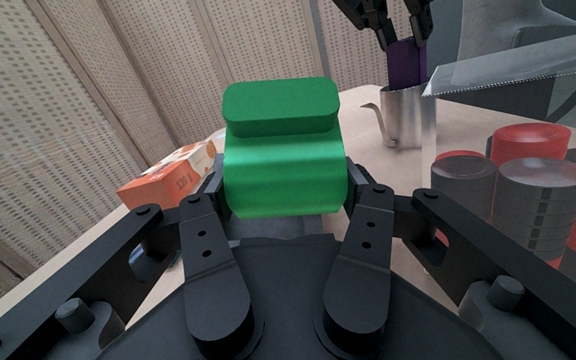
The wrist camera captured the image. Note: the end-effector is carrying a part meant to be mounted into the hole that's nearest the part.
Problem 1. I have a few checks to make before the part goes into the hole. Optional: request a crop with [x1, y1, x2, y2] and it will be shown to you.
[230, 70, 440, 280]
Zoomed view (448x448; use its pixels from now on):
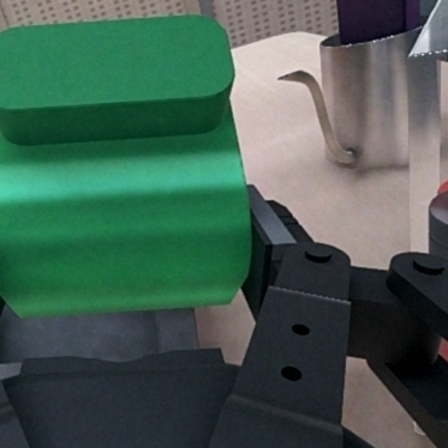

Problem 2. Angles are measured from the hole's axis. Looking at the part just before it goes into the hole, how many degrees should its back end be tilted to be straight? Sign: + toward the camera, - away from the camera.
-3°

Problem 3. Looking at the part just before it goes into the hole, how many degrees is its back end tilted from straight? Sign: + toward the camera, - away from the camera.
+3°

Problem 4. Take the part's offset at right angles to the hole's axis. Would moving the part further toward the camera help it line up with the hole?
Yes

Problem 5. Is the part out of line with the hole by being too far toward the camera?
No

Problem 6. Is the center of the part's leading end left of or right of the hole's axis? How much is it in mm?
Right, 19.6 mm

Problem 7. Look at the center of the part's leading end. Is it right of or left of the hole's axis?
Right

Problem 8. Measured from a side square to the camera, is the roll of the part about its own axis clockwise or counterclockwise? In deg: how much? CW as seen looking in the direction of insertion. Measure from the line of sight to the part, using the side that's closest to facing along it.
Clockwise, 2 deg
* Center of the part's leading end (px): (119, 217)
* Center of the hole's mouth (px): (71, 276)
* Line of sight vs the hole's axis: 24 deg
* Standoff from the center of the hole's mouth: 36.1 mm
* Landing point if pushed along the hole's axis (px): (121, 264)
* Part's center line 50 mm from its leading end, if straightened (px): (115, 105)
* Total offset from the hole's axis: 19.7 mm
